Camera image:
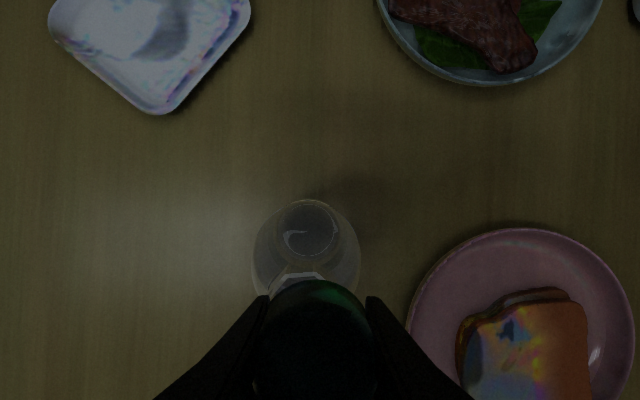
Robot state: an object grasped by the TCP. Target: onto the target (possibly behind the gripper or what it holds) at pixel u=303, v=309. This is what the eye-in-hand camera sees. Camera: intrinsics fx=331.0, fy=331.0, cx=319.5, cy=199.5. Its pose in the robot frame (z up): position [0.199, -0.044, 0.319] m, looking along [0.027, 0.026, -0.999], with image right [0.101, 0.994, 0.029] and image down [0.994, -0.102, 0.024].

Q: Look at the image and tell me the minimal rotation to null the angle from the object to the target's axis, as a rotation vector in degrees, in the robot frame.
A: [0, 1, 0]
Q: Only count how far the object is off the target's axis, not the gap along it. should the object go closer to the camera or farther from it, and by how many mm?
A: closer to the camera, 4 mm
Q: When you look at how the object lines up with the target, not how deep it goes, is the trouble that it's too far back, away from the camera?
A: Yes
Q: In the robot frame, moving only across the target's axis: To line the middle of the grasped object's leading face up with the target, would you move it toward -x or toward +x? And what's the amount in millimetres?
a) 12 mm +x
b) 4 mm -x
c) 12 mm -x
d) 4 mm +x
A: b
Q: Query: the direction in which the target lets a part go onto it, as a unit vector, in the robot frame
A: [0.00, 0.00, -1.00]
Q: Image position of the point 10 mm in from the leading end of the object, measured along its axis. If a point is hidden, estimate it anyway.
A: (315, 352)
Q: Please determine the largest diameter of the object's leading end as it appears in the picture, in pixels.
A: 114
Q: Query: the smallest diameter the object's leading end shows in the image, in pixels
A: 111
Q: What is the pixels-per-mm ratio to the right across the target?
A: 3.2
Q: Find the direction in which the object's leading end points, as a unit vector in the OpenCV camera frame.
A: [-0.02, -0.01, 1.00]
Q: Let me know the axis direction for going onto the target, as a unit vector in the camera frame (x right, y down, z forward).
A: [-0.03, -0.02, 1.00]
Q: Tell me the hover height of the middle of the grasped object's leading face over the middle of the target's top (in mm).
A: 11
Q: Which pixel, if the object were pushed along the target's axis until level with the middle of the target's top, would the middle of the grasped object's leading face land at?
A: (314, 320)
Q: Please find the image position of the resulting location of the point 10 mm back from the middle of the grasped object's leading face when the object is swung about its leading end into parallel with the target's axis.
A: (315, 352)
